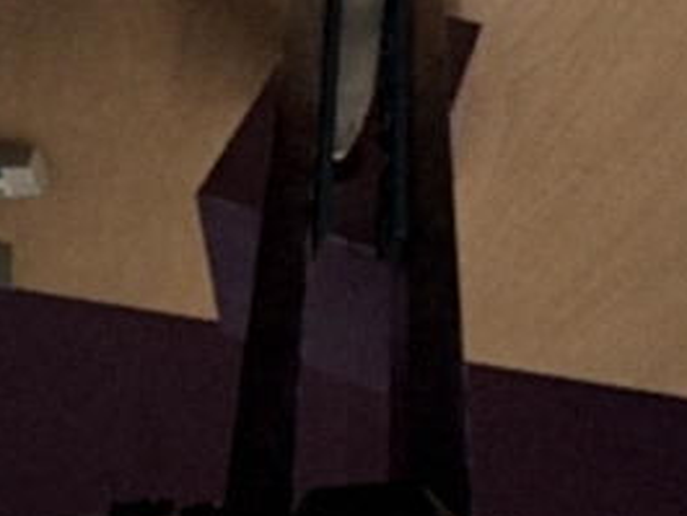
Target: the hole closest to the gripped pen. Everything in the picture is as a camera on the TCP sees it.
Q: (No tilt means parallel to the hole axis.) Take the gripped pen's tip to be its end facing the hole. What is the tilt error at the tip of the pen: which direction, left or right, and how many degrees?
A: Left, 5°
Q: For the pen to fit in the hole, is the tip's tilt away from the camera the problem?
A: Yes
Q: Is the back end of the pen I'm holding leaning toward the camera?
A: Yes.
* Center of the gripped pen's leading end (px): (337, 153)
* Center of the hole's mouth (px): (337, 160)
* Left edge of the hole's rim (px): (310, 159)
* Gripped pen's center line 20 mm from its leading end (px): (345, 98)
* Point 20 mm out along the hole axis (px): (337, 101)
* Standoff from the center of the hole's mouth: 0.2 cm
